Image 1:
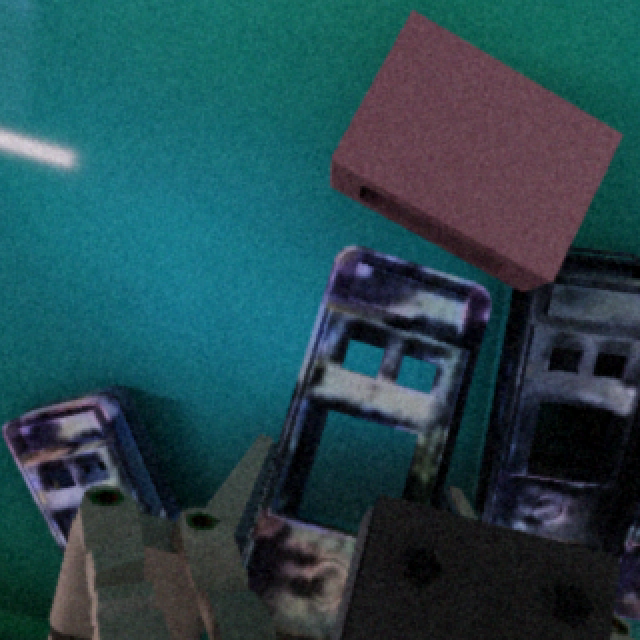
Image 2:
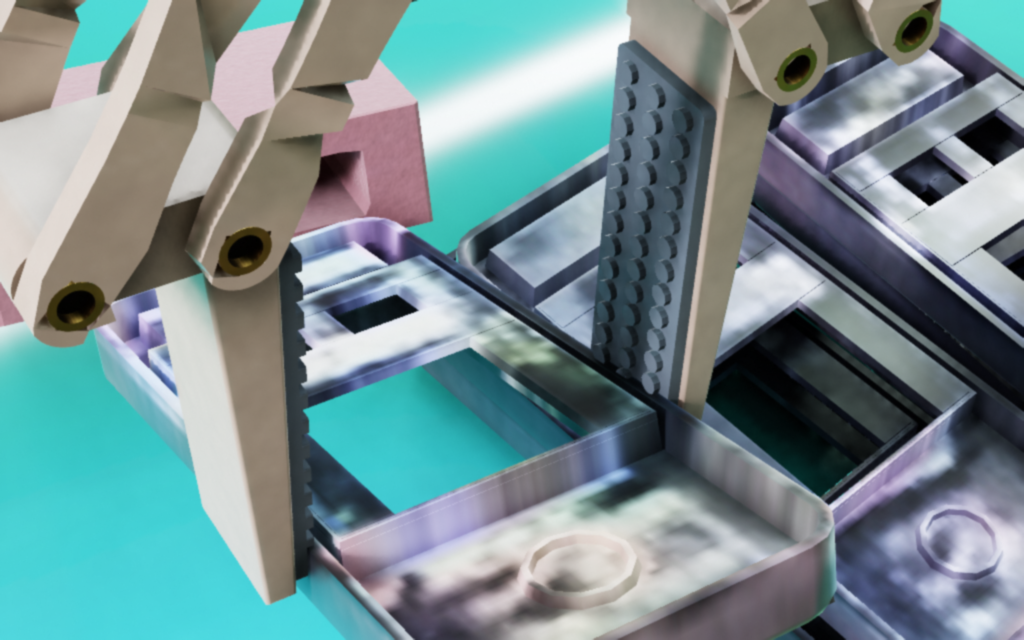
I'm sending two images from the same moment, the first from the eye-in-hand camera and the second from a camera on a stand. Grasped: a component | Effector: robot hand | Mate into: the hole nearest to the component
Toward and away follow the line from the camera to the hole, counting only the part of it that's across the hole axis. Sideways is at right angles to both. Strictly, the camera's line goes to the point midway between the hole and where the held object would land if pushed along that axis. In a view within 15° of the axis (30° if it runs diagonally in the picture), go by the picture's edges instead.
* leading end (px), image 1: (416, 268)
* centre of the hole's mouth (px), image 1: (434, 232)
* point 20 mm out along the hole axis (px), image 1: (408, 284)
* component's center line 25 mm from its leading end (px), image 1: (397, 336)
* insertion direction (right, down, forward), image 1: [0.45, -0.88, 0.11]
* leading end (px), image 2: (239, 288)
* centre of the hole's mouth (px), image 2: (212, 217)
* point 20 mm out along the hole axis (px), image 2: (237, 263)
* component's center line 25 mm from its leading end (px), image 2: (300, 339)
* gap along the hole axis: 11.4 mm
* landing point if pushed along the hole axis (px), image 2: (225, 262)
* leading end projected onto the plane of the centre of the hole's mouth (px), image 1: (430, 240)
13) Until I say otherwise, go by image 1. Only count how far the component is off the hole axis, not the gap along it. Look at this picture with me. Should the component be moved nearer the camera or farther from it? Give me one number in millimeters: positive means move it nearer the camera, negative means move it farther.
+9.0 mm
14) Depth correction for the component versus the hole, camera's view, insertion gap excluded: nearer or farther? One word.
nearer
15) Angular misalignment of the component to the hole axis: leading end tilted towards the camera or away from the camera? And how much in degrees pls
1° away
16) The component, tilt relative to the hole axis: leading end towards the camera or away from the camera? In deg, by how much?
1° away
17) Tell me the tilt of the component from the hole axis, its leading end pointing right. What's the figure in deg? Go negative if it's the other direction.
-11
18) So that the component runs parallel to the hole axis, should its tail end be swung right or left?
left
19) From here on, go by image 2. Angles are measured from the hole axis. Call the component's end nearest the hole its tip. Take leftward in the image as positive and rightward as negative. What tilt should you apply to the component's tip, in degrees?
-11°
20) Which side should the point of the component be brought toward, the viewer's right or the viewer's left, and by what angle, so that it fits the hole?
The viewer's right, 11°
